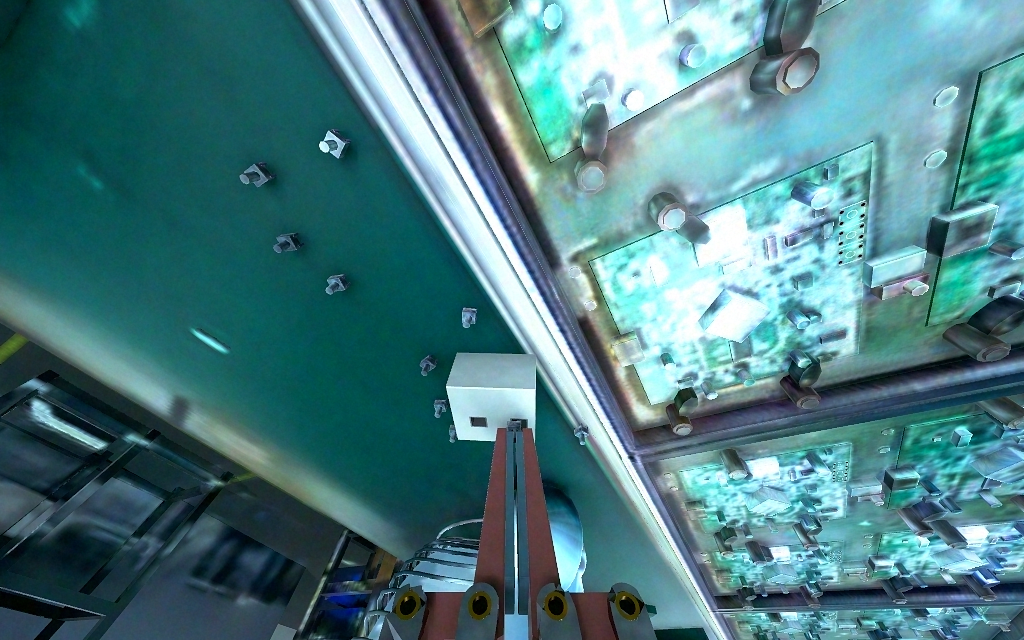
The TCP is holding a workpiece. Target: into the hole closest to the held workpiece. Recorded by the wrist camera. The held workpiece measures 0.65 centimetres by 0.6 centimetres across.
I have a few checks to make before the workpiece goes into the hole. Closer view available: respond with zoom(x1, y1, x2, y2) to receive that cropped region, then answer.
zoom(460, 360, 560, 460)
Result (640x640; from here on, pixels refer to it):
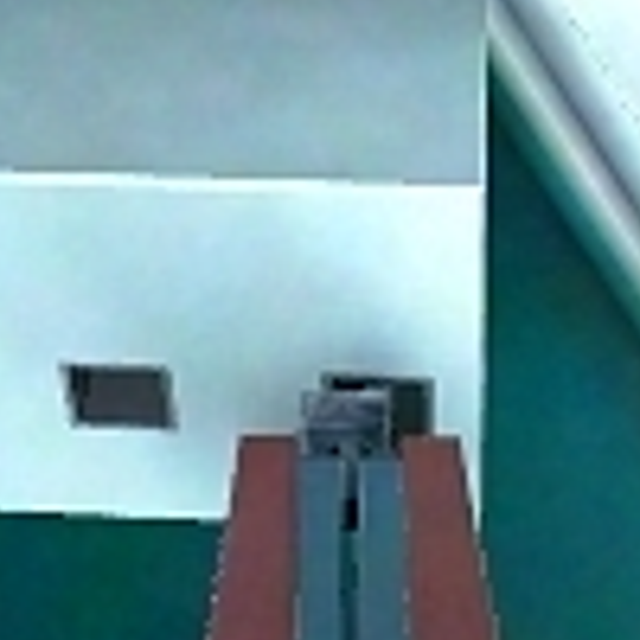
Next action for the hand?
Tilt the workpiece's back end 3 degrees left and 11 degrees to the far side, pivoting on its leading end. Turn it 5 degrees clockwise, as seen from its back end. Move the workpiece 2 mm right and 2 mm to the far side. Then push it straight in.
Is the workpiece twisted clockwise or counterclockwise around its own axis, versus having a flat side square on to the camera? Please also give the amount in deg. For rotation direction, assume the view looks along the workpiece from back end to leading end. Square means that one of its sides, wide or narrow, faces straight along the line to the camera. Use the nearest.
Unclear from this view: somewhere between 9 degrees clockwise and 19 degrees counterclockwise. A closer look or another angle would help.
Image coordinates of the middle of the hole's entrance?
(378, 408)
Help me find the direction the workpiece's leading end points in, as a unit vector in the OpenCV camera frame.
[0.02, -0.42, 0.91]
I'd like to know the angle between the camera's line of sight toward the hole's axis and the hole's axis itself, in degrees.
54 degrees
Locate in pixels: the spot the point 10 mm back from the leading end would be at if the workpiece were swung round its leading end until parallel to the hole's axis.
(341, 524)
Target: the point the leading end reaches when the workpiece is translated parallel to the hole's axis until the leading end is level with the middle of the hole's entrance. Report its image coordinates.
(353, 385)
